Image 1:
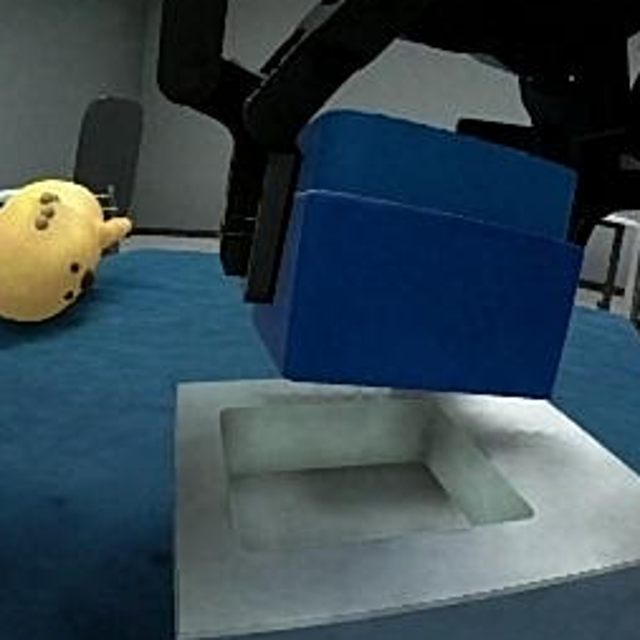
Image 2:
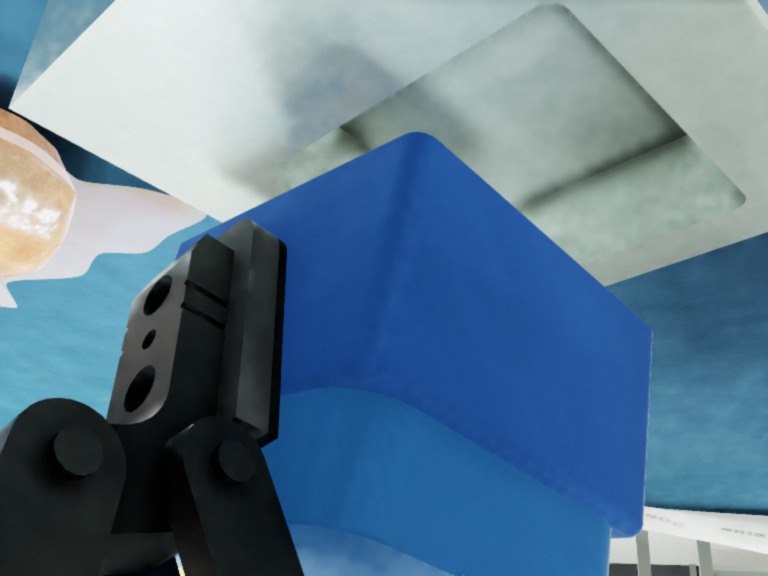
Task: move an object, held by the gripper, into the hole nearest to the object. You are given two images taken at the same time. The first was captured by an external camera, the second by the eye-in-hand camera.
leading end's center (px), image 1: [386, 354]
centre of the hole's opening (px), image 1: [358, 456]
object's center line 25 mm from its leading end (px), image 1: [402, 260]
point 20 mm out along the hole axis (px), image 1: [365, 382]
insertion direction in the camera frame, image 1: [-0.09, 0.88, 0.47]
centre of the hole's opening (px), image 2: [507, 187]
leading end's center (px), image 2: [410, 288]
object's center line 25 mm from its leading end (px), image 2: [383, 413]
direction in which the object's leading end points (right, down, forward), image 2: [0.20, -0.85, 0.49]
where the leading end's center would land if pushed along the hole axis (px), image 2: [415, 192]
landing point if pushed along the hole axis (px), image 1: [379, 428]
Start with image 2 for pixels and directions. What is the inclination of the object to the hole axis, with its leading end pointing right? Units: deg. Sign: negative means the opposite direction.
7.7
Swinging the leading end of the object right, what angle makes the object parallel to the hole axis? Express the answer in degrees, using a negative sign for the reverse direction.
-7.7
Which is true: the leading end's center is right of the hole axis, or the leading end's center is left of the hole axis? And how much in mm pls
17.9 mm left
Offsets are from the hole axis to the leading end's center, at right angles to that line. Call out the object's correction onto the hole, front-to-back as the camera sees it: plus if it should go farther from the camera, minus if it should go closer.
-2.2 mm
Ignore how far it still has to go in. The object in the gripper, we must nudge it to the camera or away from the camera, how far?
To the camera, 2.2 mm.
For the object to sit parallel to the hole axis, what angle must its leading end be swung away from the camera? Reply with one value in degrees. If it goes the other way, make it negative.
-1.3
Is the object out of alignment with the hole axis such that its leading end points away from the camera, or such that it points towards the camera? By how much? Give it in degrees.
1.3° away
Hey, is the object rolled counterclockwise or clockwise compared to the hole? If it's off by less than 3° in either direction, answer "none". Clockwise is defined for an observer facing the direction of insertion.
none
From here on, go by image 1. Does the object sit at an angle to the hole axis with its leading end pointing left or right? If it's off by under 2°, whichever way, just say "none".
left
